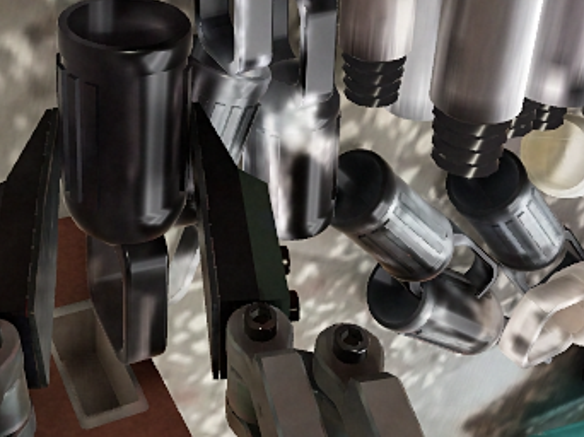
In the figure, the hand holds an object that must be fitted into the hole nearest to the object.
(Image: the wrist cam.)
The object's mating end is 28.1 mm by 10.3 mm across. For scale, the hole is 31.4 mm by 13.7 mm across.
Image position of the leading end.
(124, 332)

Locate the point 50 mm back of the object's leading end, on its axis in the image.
(130, 157)

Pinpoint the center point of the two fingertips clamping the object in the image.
(123, 113)

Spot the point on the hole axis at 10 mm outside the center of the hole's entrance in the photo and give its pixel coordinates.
(90, 327)

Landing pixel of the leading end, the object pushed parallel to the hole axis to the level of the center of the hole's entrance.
(124, 347)

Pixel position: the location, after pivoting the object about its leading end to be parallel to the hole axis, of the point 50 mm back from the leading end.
(127, 160)

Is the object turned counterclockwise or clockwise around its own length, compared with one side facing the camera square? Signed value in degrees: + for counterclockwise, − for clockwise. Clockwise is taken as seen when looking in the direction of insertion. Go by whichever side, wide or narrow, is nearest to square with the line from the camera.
23

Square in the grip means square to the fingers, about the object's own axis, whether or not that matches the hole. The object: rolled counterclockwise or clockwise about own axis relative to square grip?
counterclockwise

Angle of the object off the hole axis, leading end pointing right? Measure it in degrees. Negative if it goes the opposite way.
-1

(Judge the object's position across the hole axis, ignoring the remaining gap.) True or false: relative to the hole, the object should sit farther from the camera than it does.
False

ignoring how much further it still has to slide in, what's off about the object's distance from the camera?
it's too far

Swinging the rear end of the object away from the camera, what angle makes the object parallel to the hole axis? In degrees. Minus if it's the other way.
-1

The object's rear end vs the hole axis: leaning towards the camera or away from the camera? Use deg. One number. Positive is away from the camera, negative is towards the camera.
1

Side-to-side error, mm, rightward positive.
8.3 mm

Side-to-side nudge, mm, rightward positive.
-8.3 mm
